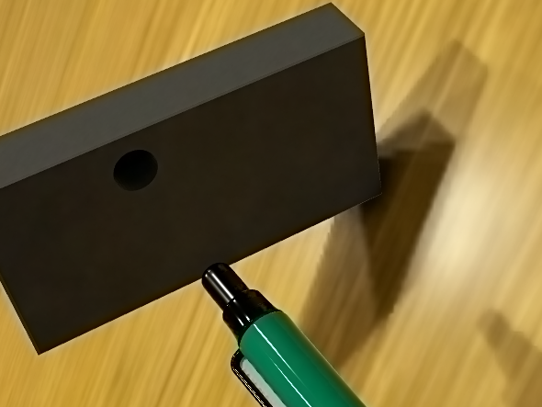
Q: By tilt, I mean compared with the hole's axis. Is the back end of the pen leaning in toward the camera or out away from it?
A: away
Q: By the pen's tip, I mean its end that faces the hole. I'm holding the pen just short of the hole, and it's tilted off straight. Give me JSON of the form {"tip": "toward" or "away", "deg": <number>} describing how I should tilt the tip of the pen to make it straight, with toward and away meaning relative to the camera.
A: {"tip": "away", "deg": 9.7}
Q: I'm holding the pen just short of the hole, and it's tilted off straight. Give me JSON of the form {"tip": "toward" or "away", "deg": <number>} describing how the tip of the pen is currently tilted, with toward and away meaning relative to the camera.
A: {"tip": "toward", "deg": 9.7}
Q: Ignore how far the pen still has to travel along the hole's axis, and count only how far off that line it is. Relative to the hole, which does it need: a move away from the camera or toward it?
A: toward
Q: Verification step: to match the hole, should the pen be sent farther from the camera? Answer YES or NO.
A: NO
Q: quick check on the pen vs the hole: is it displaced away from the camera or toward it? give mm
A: away from the camera, 6 mm
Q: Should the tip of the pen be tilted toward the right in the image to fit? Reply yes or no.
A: yes
